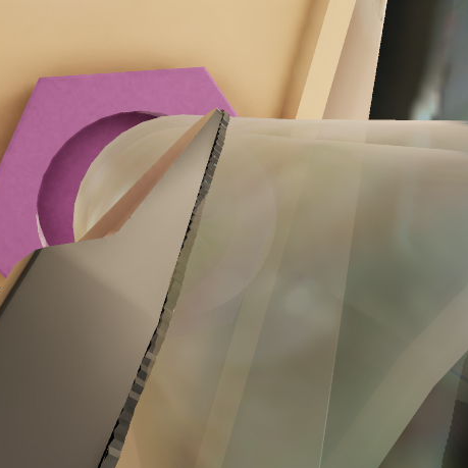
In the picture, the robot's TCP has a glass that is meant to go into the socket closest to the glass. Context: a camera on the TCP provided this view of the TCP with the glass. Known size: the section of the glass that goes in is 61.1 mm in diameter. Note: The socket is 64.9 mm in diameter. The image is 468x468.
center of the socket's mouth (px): (143, 210)
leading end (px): (182, 219)
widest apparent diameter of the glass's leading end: 211 px
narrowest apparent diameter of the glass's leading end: 197 px
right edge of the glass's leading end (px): (278, 213)
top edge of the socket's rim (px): (140, 110)
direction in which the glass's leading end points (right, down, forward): [-0.37, -0.14, 0.92]
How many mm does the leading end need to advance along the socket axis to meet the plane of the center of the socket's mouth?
Can't tell exactly when looking along the axis: about 13 to 33 mm. A look from the side would help.
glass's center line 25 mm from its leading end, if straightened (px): (205, 234)
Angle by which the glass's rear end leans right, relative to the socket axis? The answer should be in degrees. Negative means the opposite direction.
1
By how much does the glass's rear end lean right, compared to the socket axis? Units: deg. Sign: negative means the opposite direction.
1
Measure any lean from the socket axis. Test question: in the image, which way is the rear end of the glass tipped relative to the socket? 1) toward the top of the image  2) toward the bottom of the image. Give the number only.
2
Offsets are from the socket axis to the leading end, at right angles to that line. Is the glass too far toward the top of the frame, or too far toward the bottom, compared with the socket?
Too far toward the top
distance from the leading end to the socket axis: 6.9 mm
